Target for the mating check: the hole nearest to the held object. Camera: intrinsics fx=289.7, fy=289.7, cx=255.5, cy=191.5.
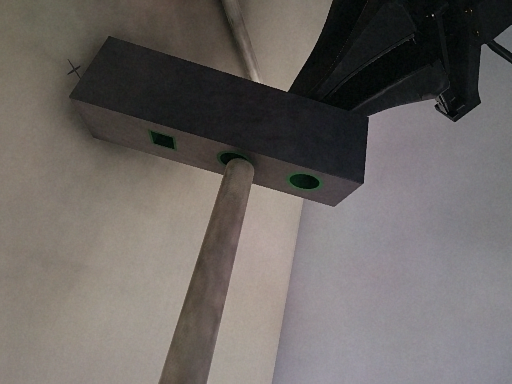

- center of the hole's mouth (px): (234, 161)
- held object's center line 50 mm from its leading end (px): (217, 254)
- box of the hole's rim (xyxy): [220, 152, 249, 169]
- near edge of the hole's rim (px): (236, 154)
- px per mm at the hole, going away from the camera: 1.0
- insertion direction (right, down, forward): [0.22, -0.88, 0.42]
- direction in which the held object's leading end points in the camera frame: [0.16, -0.77, 0.62]
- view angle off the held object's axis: 47.2°
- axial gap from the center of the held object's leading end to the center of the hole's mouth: 1.3 mm
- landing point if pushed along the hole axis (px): (241, 163)
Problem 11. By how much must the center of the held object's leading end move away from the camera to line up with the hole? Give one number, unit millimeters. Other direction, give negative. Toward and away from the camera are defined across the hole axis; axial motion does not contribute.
-0.3
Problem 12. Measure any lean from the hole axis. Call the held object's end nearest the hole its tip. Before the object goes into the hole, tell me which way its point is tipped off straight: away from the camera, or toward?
Away
